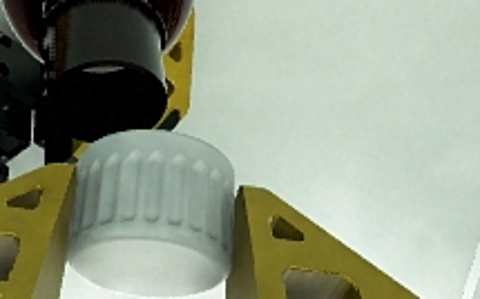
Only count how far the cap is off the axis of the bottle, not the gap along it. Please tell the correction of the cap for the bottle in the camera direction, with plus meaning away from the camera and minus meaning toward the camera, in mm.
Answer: +1.6 mm
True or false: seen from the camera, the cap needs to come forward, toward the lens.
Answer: False
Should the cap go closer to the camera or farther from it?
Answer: Farther
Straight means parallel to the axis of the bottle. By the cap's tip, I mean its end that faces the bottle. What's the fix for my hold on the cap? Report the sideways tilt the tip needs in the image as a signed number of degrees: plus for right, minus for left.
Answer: -9.5°
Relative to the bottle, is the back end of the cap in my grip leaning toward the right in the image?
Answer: No
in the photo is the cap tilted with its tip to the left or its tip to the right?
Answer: right
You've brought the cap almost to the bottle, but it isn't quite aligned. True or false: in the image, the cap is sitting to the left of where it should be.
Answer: False
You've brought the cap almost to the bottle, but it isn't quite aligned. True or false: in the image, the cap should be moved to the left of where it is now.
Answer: True
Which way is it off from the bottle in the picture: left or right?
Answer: Right
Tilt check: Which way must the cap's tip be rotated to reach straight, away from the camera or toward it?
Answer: The tip must be rotated 4.9° away from the camera.
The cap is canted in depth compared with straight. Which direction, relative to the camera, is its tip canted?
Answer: Toward the camera
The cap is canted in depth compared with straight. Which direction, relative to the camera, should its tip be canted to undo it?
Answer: Away from the camera
